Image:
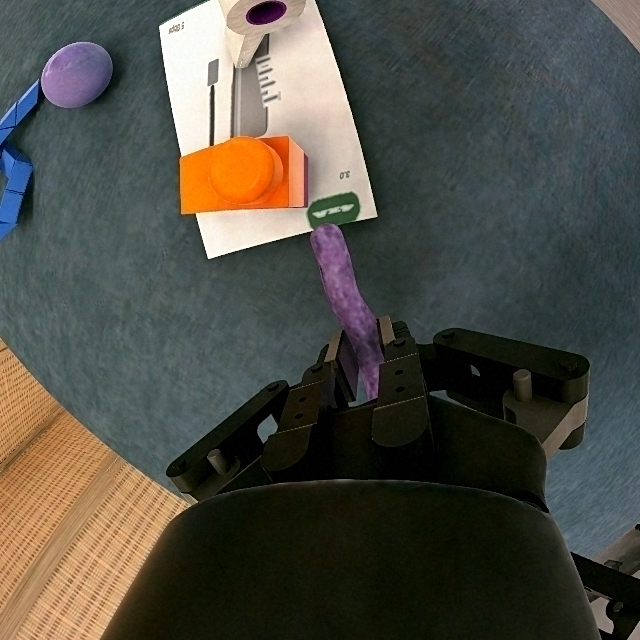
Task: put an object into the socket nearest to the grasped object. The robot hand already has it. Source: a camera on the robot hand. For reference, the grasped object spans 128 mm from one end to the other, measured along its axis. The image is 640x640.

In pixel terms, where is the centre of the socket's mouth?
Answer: [266, 13]
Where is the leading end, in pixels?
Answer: [322, 224]
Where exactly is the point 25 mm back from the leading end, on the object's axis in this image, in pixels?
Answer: [338, 275]
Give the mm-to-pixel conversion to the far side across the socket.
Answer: 1.1
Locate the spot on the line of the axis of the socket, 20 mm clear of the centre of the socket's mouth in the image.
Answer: [277, 40]
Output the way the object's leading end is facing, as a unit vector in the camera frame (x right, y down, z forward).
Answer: [-0.30, -0.90, -0.31]
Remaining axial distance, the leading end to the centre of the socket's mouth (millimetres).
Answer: 114.9 mm
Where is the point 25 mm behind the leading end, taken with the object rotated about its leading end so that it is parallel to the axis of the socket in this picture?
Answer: [338, 275]
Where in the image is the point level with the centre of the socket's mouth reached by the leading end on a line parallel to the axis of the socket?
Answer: [252, 22]
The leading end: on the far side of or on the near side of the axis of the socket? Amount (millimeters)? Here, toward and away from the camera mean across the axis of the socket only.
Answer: 4.5 mm to the far side
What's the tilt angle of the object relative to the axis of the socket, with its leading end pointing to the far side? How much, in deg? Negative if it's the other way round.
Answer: -1
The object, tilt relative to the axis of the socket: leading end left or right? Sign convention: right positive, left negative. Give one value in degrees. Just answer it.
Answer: 0
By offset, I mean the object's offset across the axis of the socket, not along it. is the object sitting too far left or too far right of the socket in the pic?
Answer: too far left
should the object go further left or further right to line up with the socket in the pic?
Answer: further right
